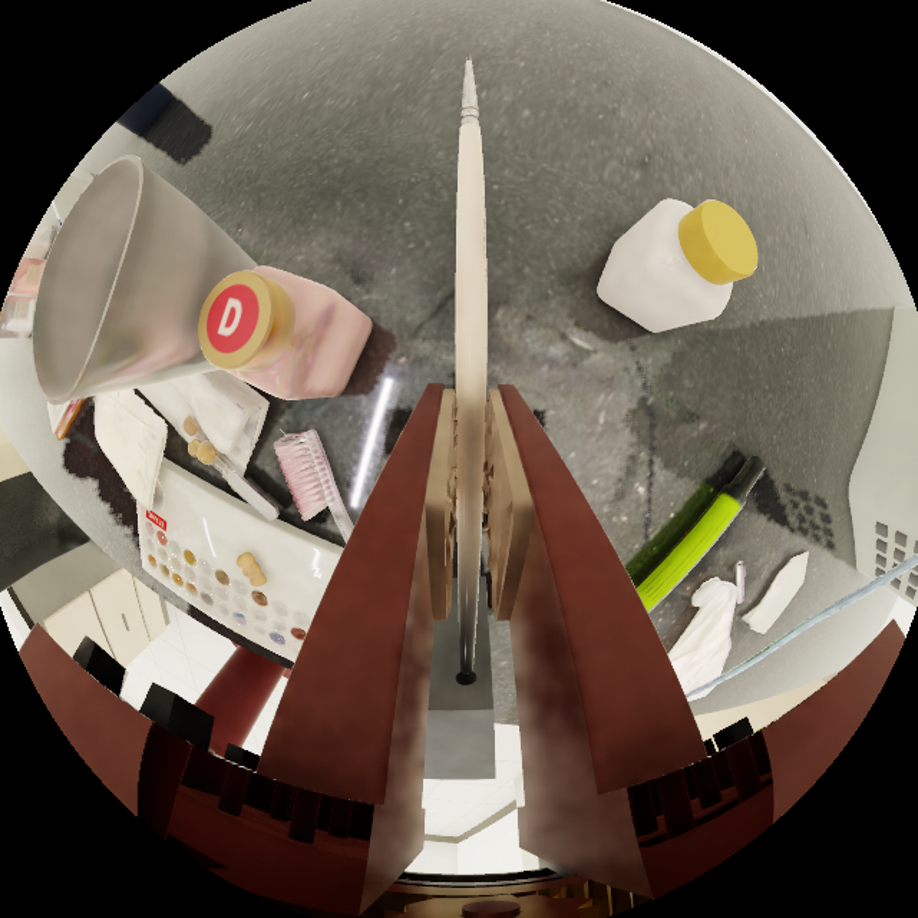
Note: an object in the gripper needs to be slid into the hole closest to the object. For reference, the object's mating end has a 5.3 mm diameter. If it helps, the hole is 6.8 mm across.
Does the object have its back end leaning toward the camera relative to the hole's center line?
yes
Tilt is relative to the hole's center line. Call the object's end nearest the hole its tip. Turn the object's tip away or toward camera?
toward
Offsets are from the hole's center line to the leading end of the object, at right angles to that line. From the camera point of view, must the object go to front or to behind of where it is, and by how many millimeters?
To behind, 1 mm
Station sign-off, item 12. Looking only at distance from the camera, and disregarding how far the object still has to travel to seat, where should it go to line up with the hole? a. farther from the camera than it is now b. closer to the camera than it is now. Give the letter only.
a
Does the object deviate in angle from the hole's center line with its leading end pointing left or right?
left
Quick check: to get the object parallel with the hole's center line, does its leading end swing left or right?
right
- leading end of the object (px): (466, 671)
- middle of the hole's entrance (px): (466, 677)
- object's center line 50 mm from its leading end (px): (469, 533)
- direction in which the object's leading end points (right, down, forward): [0.00, 0.97, 0.25]
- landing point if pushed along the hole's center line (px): (467, 680)
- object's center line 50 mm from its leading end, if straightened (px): (451, 529)
